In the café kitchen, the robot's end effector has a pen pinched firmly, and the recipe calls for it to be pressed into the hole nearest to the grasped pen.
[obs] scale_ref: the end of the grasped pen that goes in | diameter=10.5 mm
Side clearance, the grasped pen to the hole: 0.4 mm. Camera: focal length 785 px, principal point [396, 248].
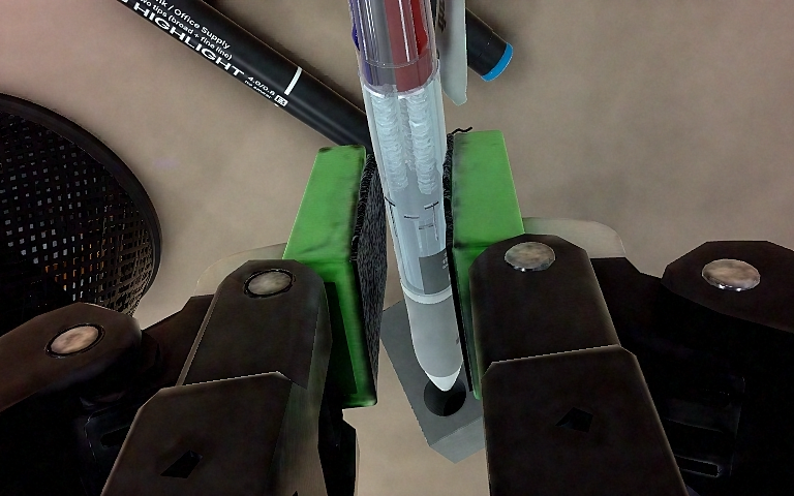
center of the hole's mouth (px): [444, 394]
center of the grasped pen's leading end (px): [445, 384]
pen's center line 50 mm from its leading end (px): [429, 279]
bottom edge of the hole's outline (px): [445, 416]
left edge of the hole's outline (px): [423, 396]
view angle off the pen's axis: 23°
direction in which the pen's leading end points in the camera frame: [0.11, 0.54, 0.84]
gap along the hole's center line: 14 mm
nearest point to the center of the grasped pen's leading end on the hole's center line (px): [428, 379]
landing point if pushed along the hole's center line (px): [460, 399]
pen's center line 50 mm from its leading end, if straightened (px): [369, 312]
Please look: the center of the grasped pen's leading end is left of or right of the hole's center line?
right
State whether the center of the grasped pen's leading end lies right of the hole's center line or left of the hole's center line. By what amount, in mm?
right, 4 mm
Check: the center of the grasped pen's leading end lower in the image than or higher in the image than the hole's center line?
lower
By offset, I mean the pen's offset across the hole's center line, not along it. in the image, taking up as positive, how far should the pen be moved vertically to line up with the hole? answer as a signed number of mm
+2 mm
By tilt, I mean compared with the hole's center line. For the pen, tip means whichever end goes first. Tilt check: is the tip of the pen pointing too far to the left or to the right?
left
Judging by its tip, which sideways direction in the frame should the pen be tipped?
Right
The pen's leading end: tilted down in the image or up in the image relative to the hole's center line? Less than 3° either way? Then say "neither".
down
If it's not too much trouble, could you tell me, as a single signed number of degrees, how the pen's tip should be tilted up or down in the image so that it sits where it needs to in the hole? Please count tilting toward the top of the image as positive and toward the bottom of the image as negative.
+6°
